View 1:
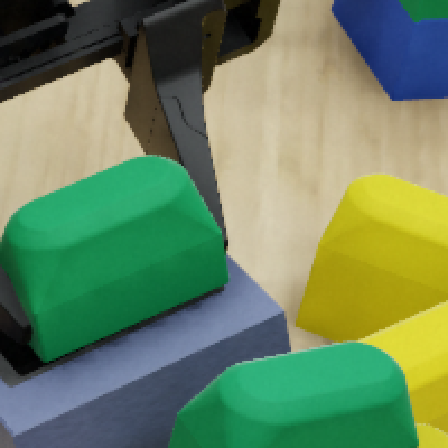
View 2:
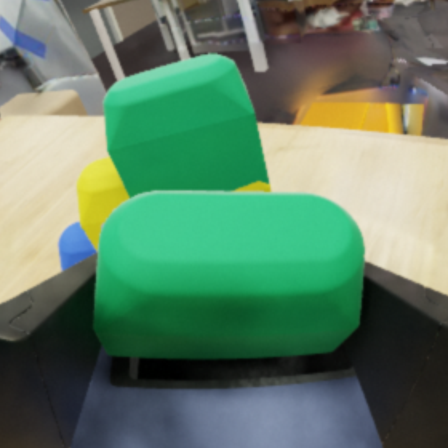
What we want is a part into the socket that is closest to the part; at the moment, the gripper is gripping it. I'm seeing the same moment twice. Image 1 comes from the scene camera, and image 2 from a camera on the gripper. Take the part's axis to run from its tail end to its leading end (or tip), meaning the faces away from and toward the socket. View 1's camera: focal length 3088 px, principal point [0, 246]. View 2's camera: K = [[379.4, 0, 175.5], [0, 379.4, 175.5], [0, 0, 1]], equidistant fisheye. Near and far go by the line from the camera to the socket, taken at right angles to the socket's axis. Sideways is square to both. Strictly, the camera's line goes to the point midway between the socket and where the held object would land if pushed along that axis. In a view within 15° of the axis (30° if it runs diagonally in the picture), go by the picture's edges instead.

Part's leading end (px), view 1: [115, 297]
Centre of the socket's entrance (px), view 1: [91, 307]
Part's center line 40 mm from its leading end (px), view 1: [94, 191]
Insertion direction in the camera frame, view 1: [0.18, 0.78, 0.60]
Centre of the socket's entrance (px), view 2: [243, 326]
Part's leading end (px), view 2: [221, 307]
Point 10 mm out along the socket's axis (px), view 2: [249, 312]
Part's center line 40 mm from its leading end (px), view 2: [240, 226]
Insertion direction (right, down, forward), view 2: [-0.01, 0.71, 0.70]
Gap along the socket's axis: 0.004 m
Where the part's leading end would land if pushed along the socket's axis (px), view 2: [220, 312]
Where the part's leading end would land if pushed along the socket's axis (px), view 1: [117, 306]
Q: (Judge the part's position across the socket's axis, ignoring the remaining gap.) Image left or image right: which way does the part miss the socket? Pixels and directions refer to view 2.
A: Image left
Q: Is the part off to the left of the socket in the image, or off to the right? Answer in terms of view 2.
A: It's off to the left.
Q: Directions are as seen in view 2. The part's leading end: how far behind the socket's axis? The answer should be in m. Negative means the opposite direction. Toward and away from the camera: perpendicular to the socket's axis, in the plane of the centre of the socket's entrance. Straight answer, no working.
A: 0.002
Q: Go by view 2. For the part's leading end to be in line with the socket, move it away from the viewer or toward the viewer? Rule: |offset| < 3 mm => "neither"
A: neither
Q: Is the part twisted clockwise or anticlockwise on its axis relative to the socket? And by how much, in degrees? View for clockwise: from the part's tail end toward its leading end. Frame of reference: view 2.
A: Clockwise, 1°
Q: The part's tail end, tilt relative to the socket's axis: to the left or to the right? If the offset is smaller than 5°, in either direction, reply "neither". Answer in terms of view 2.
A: neither
